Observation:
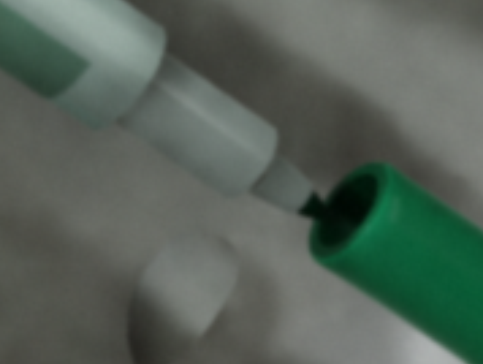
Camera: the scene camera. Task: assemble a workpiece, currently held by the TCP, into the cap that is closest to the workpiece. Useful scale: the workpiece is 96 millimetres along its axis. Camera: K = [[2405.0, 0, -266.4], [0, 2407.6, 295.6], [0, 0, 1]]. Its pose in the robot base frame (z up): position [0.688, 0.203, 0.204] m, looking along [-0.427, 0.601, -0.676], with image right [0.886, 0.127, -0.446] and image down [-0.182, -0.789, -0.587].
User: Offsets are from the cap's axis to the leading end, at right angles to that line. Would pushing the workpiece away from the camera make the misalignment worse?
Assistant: No

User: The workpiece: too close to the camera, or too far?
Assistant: Too close

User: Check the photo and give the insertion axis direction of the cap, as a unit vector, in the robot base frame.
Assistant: [0.52, -0.13, -0.84]

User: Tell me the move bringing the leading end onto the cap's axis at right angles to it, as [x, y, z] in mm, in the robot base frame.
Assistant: [-0.9, 4.1, -1.2]
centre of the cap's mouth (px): (347, 210)
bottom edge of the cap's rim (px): (321, 245)
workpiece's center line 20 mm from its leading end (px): (139, 87)
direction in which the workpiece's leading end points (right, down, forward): [0.82, 0.51, 0.27]
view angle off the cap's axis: 64°

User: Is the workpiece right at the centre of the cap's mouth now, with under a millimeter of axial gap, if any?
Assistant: no
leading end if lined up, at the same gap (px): (318, 190)
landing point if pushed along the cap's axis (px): (356, 237)
